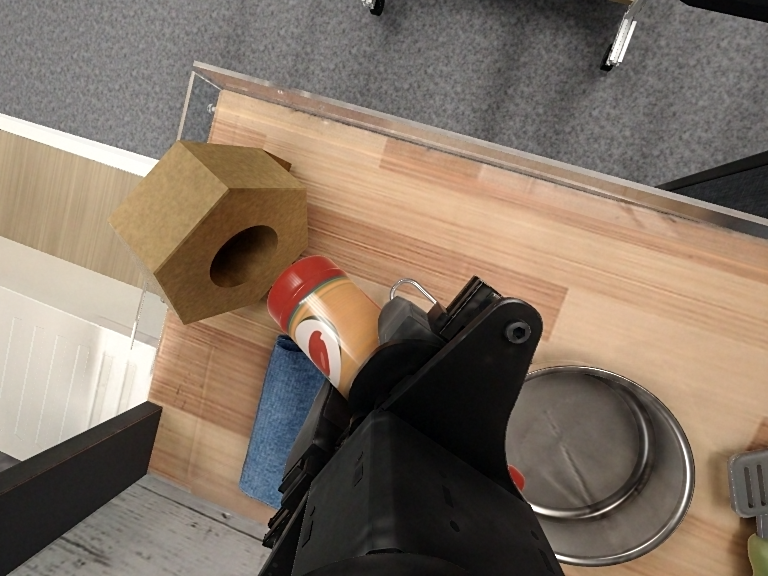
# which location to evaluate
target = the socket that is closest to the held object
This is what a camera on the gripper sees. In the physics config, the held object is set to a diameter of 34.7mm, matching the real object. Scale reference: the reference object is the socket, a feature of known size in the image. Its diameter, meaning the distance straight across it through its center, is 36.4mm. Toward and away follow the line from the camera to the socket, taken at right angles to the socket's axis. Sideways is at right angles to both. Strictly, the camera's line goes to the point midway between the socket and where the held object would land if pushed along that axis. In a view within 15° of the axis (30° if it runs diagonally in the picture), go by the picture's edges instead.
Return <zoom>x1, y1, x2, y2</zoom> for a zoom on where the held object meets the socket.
<zoom>200, 140, 450, 390</zoom>
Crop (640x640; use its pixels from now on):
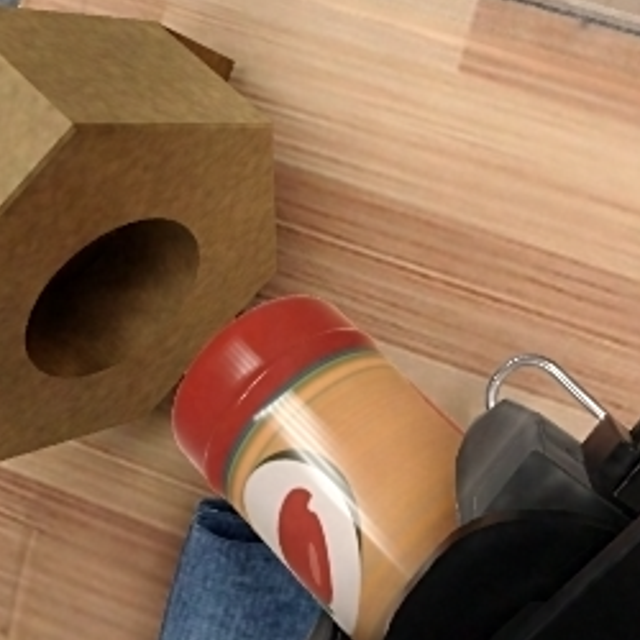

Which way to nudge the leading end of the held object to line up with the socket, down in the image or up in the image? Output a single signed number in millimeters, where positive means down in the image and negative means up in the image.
+7.9

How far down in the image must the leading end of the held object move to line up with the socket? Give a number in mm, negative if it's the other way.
+7.9

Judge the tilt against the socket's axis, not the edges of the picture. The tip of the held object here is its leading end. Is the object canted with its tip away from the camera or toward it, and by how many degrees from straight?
Tip away from the camera, 5°

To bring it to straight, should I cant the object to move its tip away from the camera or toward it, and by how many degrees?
Tip toward the camera, 5°

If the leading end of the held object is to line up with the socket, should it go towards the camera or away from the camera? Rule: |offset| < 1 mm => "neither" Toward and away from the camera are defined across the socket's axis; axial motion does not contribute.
Away

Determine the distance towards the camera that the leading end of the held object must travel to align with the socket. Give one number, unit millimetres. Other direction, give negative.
-9.5
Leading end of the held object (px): (250, 368)
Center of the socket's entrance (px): (117, 300)
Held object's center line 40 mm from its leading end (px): (412, 533)
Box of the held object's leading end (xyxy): [167, 289, 326, 441]
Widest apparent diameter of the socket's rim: 206 px
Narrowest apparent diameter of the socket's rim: 115 px
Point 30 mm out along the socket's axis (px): (223, 408)
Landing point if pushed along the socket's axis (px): (128, 248)
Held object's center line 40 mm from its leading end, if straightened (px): (420, 534)
